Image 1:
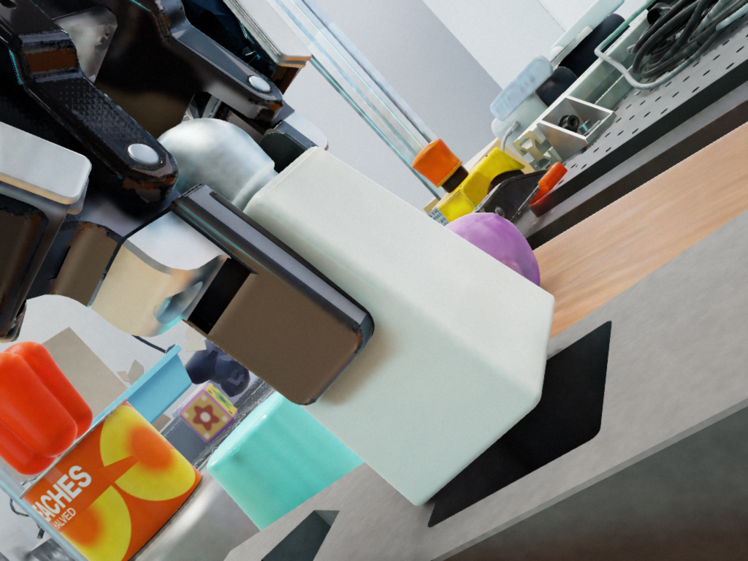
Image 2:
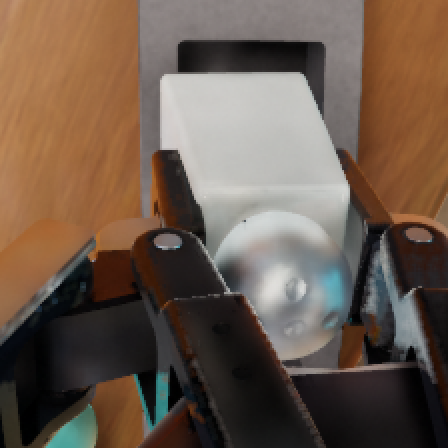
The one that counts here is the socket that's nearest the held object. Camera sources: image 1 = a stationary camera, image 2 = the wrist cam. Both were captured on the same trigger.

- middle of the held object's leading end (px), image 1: [491, 400]
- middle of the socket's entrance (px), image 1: [523, 419]
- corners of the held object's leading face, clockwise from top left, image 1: [454, 398], [558, 296], [543, 403], [417, 512]
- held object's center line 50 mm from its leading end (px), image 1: [279, 242]
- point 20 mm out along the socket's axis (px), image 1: [448, 340]
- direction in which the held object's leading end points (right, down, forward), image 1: [0.80, 0.60, 0.06]
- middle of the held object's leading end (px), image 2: [231, 138]
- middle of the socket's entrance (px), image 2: [251, 113]
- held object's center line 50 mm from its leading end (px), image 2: [265, 240]
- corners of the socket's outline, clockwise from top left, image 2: [177, 40], [325, 41], [319, 183], [178, 184]
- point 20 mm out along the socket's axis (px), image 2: [260, 132]
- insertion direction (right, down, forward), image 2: [0.08, -0.33, 0.94]
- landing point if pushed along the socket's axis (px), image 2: [229, 134]
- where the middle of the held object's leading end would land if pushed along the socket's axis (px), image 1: [505, 415]
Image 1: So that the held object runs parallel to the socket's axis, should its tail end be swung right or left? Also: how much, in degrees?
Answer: right, 10 deg
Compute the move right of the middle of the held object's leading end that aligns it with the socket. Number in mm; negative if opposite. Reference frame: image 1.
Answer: 2
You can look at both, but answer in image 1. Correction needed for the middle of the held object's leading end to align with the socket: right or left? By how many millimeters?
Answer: right, 2 mm
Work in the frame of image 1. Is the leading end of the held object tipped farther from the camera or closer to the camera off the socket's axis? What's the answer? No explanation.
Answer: closer
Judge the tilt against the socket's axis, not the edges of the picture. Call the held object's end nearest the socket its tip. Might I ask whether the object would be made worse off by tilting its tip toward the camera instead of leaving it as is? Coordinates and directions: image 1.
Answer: Yes
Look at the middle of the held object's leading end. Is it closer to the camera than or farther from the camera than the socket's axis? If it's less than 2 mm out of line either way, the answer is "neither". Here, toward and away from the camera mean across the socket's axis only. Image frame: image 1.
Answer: farther
